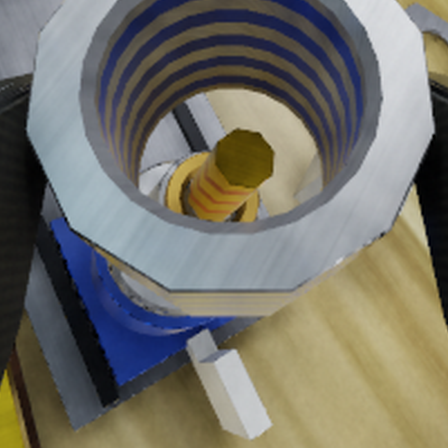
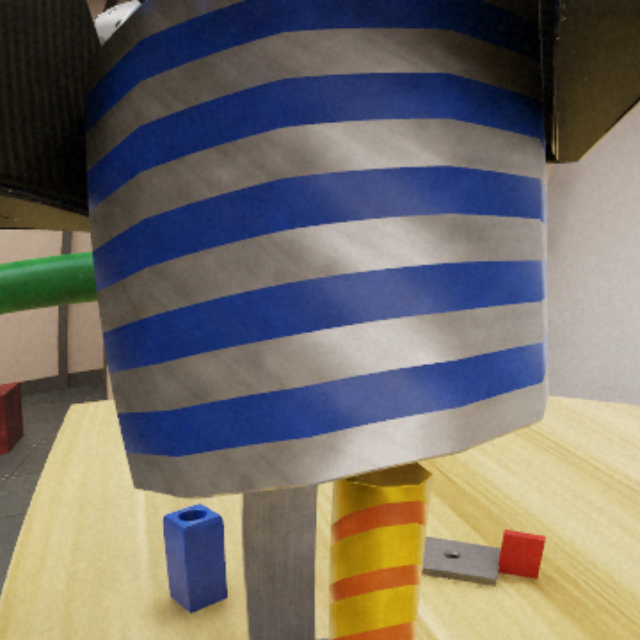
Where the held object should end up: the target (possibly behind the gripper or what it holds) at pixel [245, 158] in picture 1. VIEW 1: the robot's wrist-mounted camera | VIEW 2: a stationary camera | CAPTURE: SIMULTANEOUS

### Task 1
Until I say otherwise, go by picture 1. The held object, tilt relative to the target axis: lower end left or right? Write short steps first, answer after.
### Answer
Lower end at (230, 175)
30 mm back along its center line: (231, 119)
If it were straight, that would be at (279, 118)
The difference has a component of 46.9 px left
At about 7.18 px/mm, that's 46.9 / 7.18 = 6.5 mm
Its back end leans asin(6.5 / 30) = 13° that way, so its lower end points right
Answer: Right

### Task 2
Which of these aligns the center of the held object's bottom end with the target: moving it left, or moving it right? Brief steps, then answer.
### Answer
Lower end at (230, 175), target at (245, 158)
Gap along the axis ≈ 6.7 mm
Pushed straight on, it lands at (222, 184)
Its miss has a component of 22.8 px left
Scale that way ≈ 5.21 px/mm
Offset = 22.8 / 5.21 = 4.4 mm
Answer: Right

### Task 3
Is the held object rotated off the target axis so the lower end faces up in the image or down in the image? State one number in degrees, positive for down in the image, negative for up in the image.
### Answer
-1

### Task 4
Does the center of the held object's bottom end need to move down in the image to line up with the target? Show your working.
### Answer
Lower end at (230, 175), target at (245, 158)
Gap along the axis ≈ 6.7 mm
Pushed straight on, it lands at (222, 184)
Its miss has a component of 27.9 px down in the image
Scale that way ≈ 5.23 px/mm
Offset = 27.9 / 5.23 = 5.3 mm
Answer: No

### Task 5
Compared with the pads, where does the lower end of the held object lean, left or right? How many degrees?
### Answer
1° right

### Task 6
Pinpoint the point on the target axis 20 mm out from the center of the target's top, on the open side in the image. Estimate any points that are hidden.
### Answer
(274, 123)

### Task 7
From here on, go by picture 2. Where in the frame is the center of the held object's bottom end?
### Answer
(340, 422)

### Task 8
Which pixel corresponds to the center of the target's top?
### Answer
(383, 470)

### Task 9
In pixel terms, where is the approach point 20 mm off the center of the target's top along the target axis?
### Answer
(405, 306)

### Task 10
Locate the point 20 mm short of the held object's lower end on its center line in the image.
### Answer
(322, 246)

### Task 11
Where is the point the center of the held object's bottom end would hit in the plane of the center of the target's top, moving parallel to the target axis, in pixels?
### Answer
(335, 478)

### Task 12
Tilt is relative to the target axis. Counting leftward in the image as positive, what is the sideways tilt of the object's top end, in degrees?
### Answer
12°

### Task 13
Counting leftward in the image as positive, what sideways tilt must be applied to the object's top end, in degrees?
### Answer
-12°
